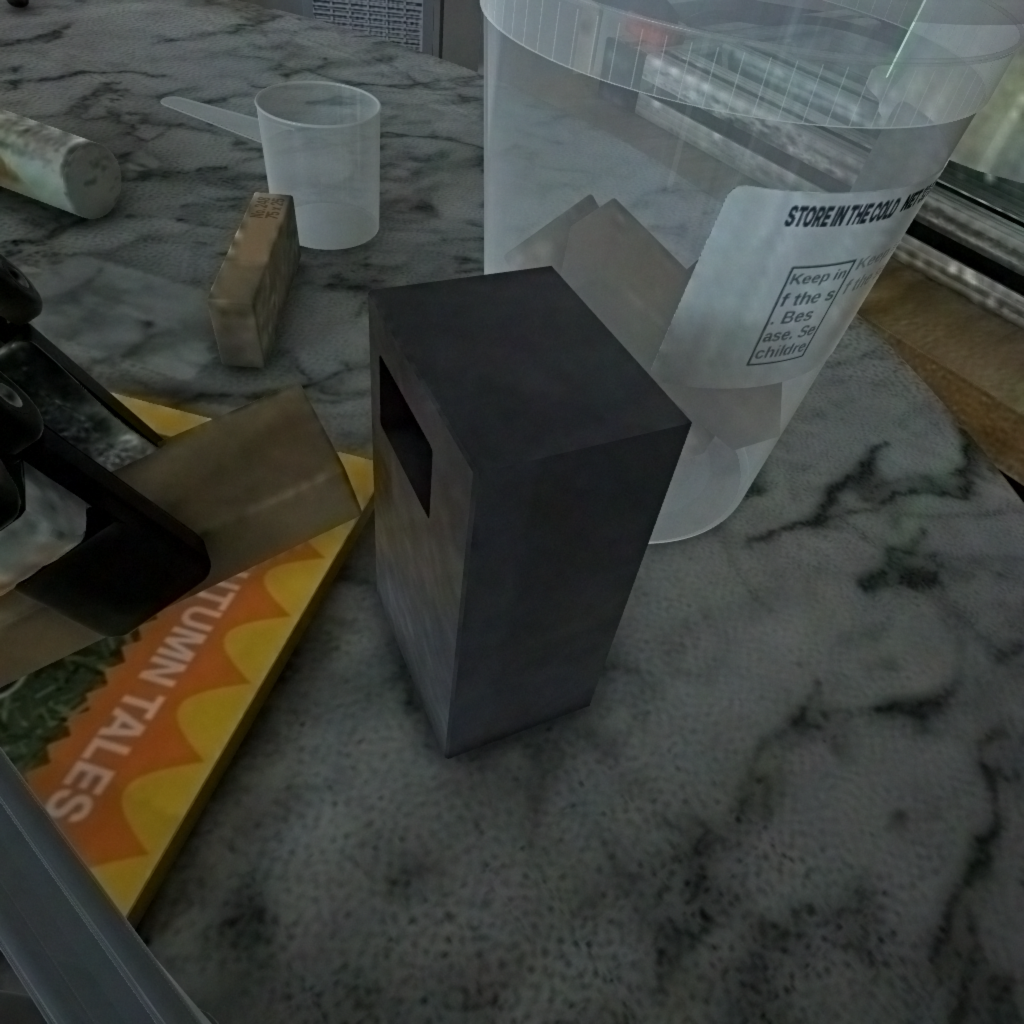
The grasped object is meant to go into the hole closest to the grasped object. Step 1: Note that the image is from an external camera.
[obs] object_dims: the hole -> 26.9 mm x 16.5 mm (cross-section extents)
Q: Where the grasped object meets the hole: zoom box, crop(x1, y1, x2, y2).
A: crop(30, 150, 500, 620)
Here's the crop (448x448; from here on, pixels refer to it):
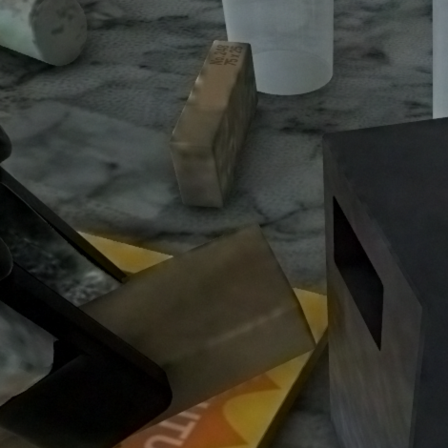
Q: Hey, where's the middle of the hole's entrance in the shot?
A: (356, 272)
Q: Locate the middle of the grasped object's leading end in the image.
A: (287, 283)
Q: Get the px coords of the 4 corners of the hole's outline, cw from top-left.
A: (332, 193), (383, 285), (380, 353), (334, 261)
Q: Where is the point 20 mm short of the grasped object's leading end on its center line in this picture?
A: (193, 324)
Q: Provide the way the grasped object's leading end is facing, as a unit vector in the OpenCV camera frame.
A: [0.88, -0.42, 0.22]
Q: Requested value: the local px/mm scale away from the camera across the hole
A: 1.4
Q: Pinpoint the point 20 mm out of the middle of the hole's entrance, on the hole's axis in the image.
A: (246, 295)
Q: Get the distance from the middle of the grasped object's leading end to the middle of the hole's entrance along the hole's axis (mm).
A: 9
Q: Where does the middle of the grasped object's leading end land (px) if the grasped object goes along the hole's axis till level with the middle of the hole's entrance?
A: (331, 274)
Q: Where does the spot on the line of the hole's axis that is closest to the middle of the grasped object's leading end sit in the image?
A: (306, 282)
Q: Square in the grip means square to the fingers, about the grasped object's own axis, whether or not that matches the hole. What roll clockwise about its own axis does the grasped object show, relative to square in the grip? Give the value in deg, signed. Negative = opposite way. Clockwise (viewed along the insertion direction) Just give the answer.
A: +8
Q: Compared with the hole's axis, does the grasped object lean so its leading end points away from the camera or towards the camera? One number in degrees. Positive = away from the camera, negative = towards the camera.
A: -7
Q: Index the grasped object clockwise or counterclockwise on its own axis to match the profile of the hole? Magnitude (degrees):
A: 4° counterclockwise
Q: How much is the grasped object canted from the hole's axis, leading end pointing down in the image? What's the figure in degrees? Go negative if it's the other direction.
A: -12
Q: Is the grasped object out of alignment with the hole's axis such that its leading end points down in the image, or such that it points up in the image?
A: Up
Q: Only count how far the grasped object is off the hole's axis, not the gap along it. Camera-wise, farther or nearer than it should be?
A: Farther
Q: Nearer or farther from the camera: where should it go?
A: nearer
